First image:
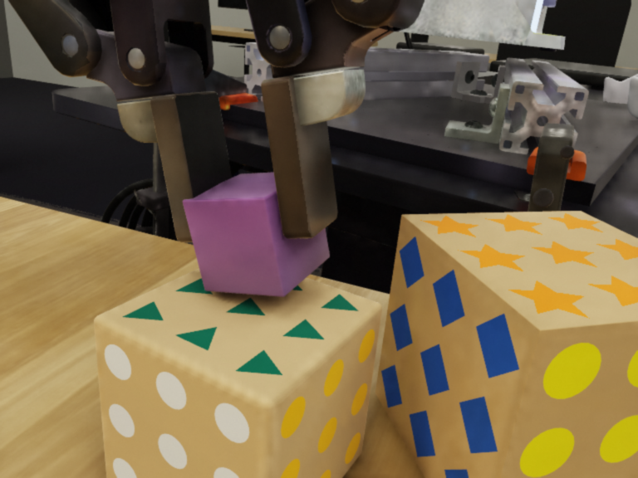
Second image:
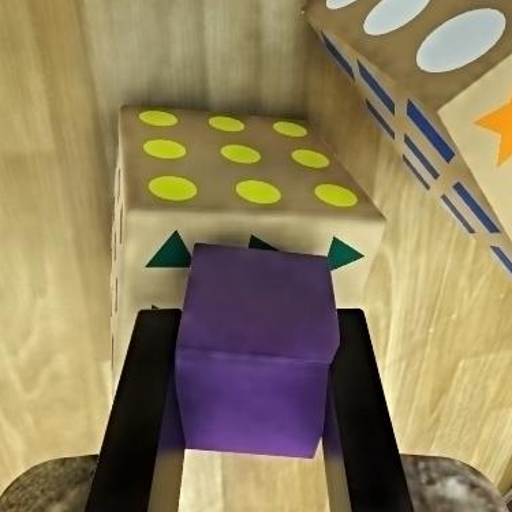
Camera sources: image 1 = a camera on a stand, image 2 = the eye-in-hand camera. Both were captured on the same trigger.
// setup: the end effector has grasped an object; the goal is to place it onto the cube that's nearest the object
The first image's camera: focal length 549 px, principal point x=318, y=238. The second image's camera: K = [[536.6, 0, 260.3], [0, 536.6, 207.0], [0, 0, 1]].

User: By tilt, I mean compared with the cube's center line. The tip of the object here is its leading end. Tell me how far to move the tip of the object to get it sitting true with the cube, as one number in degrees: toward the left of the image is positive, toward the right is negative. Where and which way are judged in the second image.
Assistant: 14°
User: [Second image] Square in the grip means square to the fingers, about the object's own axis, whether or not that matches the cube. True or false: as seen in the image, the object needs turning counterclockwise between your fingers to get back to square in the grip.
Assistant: True
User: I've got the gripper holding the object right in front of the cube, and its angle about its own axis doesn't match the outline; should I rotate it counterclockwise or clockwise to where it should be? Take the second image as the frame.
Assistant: Rotate it 4° clockwise.
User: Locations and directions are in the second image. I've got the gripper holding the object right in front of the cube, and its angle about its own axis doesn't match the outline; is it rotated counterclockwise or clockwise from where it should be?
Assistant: It's rotated 4° counterclockwise from where it should be.
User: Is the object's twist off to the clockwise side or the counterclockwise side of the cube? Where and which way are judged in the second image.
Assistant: counterclockwise
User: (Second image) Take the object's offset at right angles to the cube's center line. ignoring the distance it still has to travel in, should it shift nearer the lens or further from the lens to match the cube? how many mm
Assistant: further from the lens, 10.7 mm
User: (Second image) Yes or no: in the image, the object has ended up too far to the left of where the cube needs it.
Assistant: No
